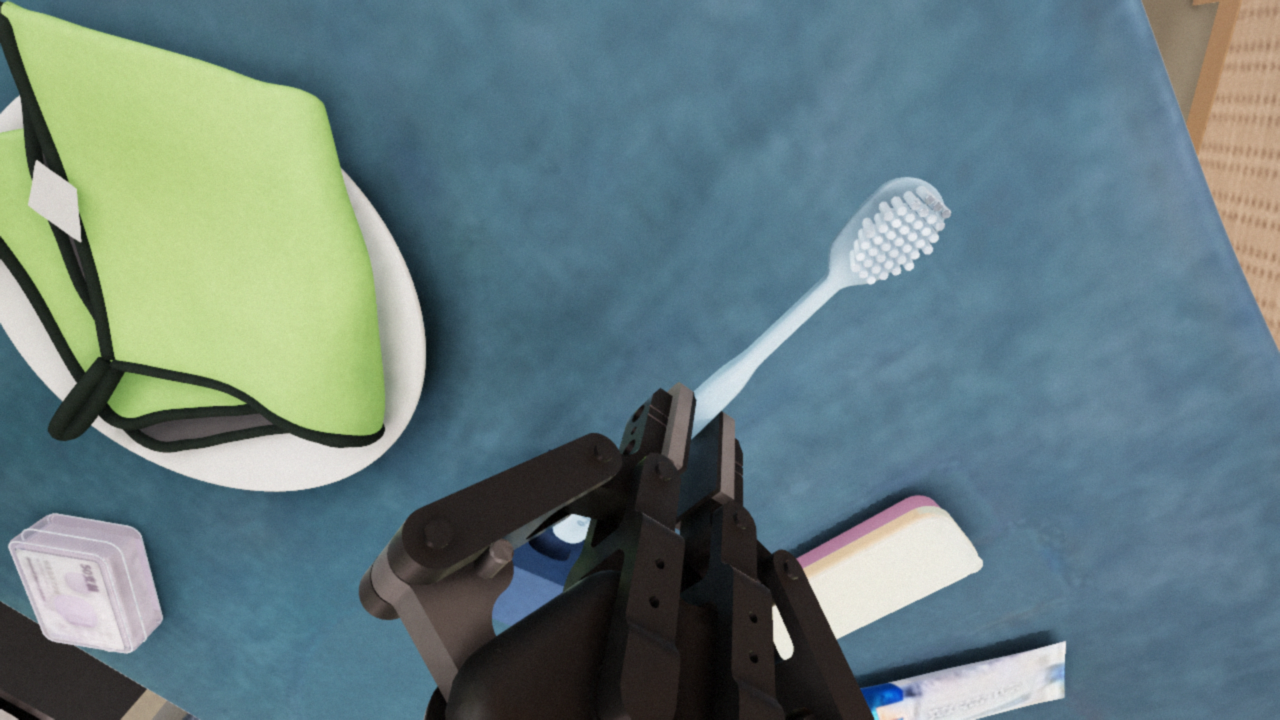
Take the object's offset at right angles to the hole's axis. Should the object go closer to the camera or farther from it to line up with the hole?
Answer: Farther

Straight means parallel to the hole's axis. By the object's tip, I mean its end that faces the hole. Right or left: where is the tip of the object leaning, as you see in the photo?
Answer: left

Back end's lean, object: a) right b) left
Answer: a

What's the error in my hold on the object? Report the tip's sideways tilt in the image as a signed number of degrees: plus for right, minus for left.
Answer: -14°

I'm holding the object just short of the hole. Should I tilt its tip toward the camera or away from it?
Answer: Toward the camera.
